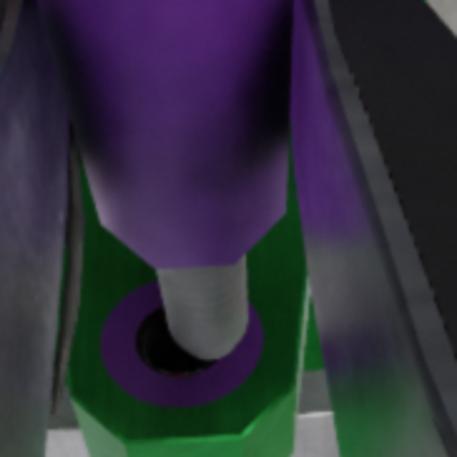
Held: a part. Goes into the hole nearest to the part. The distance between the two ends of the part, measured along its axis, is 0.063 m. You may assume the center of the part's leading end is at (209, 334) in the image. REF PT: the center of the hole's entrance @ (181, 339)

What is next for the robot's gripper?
Swing the part's rear end 14° to the far side, pivoting on its leading end. Move the part 3 mm left and 3 mm to the far side. Then guide it straight in.
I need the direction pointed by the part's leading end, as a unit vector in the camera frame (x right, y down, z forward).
[0.06, 0.62, 0.78]
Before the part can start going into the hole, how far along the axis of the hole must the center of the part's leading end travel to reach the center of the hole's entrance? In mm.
5 mm
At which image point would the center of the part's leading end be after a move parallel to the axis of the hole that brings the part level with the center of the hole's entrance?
(212, 359)
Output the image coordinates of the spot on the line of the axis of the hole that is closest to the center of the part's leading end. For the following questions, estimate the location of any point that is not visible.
(177, 313)
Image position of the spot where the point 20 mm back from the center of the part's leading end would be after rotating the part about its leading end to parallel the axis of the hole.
(194, 200)
